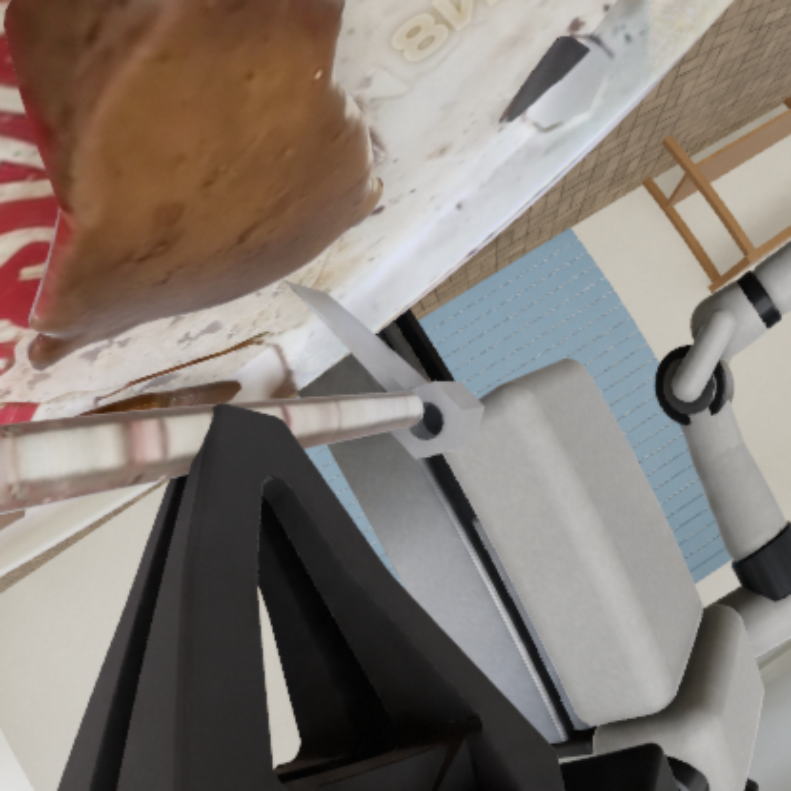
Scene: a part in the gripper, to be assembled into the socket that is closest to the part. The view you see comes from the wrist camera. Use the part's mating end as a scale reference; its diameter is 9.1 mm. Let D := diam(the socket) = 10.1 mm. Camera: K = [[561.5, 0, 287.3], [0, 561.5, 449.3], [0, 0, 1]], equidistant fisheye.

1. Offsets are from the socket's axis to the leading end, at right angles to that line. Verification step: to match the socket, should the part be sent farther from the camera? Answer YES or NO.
NO
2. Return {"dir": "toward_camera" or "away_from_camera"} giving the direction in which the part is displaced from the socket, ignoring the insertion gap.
{"dir": "away_from_camera"}
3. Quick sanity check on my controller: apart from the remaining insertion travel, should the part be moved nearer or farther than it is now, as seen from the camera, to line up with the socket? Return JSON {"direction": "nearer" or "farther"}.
{"direction": "nearer"}
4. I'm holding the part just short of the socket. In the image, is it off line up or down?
up
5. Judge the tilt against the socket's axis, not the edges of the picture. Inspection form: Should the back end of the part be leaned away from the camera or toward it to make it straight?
The back end should be leaned 13° toward the camera.
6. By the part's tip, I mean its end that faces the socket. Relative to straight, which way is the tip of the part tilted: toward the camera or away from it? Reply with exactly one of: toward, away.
toward
